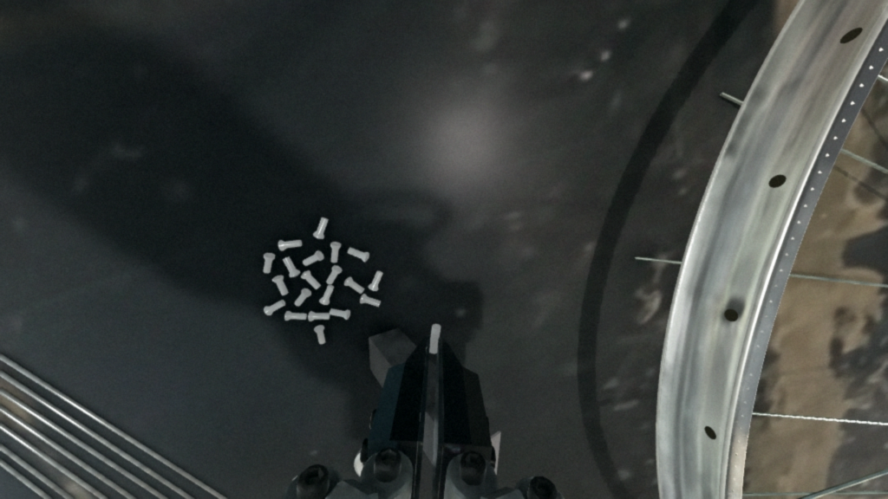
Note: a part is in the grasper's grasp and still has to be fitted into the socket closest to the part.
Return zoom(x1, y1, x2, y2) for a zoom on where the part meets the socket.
zoom(380, 300, 500, 420)
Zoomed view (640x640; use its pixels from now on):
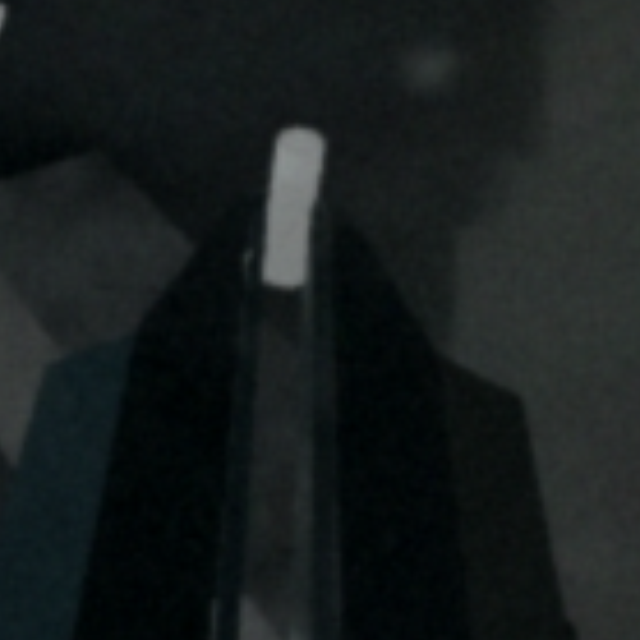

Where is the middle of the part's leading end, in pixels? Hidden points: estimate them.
(282, 270)

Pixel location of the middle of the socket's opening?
(304, 513)

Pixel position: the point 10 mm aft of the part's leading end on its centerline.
(297, 166)

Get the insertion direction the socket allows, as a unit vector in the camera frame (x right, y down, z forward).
[-0.03, 0.96, 0.27]

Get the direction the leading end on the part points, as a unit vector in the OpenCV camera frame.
[-0.13, 0.94, 0.32]

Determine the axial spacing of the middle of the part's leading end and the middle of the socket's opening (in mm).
25.6 mm

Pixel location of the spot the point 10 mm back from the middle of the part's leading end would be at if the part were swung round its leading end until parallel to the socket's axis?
(284, 161)

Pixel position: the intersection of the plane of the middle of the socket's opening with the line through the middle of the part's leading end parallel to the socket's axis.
(276, 529)

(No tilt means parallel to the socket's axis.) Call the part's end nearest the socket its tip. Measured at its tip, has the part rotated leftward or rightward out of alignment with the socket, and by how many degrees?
Leftward, 6°

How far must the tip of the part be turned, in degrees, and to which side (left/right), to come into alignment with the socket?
6 degrees, right

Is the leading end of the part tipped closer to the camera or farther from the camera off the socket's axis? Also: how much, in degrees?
farther, 3°

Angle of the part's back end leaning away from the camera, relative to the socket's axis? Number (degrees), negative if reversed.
-3

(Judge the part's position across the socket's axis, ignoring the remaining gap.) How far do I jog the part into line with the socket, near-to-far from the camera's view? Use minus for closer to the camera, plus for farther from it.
+1.9 mm
